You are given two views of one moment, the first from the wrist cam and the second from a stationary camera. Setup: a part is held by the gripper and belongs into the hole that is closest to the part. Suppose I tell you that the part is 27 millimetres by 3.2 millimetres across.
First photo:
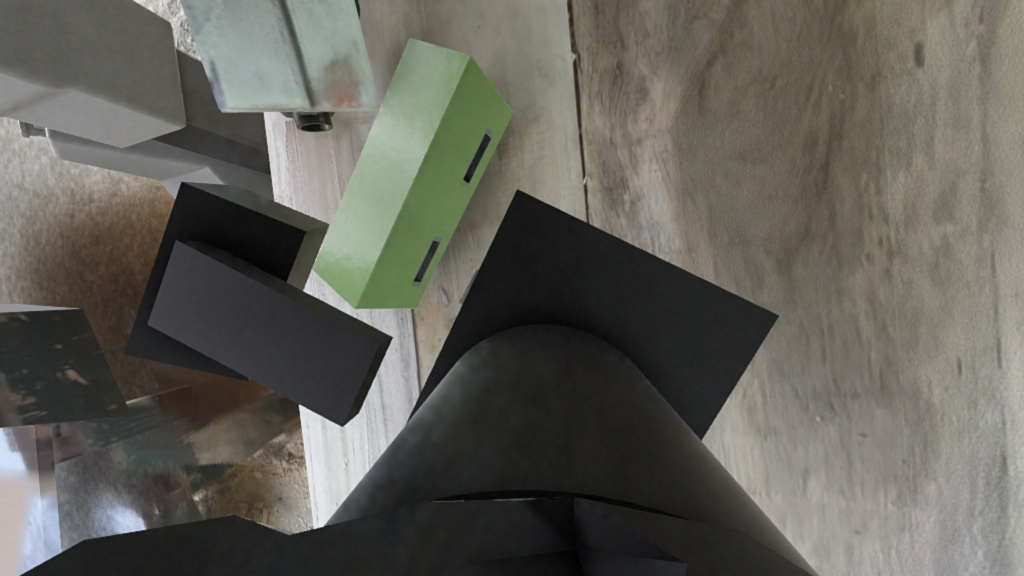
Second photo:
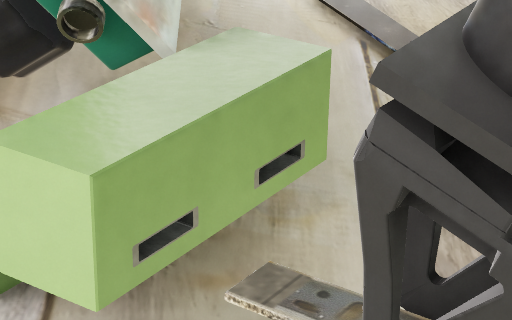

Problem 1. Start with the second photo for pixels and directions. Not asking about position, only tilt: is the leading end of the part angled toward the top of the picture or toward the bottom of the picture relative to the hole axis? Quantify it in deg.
up, 1°
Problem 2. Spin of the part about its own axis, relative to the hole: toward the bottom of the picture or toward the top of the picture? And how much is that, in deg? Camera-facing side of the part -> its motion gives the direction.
up, 1°
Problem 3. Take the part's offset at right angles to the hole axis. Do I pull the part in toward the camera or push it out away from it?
Pull it in toward the camera, 4.9 mm.
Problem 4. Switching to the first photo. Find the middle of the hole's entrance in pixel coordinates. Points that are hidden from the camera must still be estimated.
(426, 261)
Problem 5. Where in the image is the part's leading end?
(468, 285)
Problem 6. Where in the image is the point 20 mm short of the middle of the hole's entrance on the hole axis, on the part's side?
(447, 276)
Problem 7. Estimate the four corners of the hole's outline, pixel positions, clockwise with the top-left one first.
(433, 240), (440, 242), (420, 282), (413, 281)
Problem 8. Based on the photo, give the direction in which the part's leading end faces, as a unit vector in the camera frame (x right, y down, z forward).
[-0.77, -0.51, 0.38]
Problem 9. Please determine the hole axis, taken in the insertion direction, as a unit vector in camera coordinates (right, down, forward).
[-0.77, -0.50, 0.39]
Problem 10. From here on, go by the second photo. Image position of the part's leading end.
(247, 279)
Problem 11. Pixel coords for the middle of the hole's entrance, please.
(166, 235)
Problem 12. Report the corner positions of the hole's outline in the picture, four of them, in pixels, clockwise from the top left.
(138, 244), (193, 210), (193, 227), (138, 262)
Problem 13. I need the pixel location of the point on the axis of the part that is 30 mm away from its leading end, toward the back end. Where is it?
(324, 309)
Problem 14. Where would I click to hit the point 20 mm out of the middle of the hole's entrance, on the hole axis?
(213, 252)
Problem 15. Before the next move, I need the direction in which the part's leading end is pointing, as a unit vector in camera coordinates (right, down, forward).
[-0.83, -0.26, 0.49]
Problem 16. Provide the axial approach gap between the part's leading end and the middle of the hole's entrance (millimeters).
33.1 mm
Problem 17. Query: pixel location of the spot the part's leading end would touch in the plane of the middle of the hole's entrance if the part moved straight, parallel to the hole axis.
(169, 251)
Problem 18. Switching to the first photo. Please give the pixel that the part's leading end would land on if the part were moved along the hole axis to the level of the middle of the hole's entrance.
(434, 261)
